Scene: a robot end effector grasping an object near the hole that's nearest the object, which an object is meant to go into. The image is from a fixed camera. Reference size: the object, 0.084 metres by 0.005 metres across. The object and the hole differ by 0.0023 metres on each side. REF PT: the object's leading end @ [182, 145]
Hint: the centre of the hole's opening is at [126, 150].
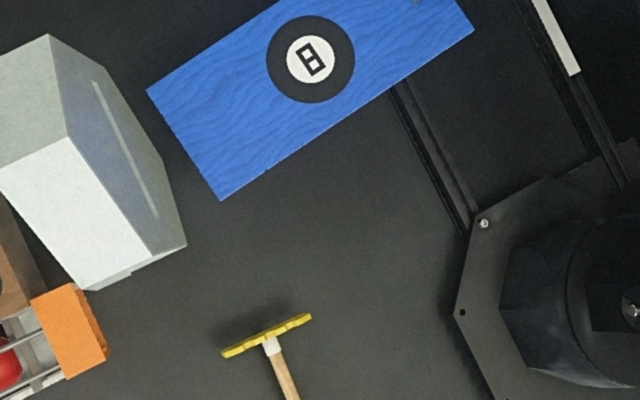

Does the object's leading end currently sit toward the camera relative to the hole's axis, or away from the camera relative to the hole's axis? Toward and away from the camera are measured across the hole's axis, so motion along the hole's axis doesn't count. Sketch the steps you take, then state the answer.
Leading end at [182, 145], hole at [126, 150]
Gap along the axis ≈ 25.3 mm
Pushed straight in, it lands at [146, 163]
Its miss has a component of 12.1 px away from the camera
Scale that way ≈ 0.44 px/mm
Offset = 12.1 / 0.44 = 27.5 mm
Final answer: Away
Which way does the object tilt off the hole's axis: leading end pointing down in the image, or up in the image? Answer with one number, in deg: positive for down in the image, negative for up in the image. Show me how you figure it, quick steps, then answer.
Leading end at [182, 145]
50 mm back along its center line: [249, 101]
If it were straight, that would be at [254, 111]
The difference has a component of 11.4 px up in the image
At about 1.62 px/mm, that's 11.4 / 1.62 = 7.0 mm
Its rear end leans asin(7.0 / 50) = 8° that way, so its leading end points down in the image
Final answer: +8
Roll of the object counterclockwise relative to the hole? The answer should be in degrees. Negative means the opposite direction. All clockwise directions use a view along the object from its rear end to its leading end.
-1
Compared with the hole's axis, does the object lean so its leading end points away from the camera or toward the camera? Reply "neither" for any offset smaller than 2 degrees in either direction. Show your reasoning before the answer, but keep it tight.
If it were straight, the object would be seen about 80° from end-on
It's seen about 84° from end-on
Its rear end leans 84 - 80 = 4° away from the camera, so its leading end points toward the camera
Final answer: Toward
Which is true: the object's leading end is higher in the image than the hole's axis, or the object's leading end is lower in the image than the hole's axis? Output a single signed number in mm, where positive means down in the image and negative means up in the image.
+12.0
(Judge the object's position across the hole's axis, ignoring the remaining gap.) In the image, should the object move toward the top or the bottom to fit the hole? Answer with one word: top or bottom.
top
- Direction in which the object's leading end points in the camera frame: [-0.83, 0.56, -0.03]
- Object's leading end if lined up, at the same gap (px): [165, 131]
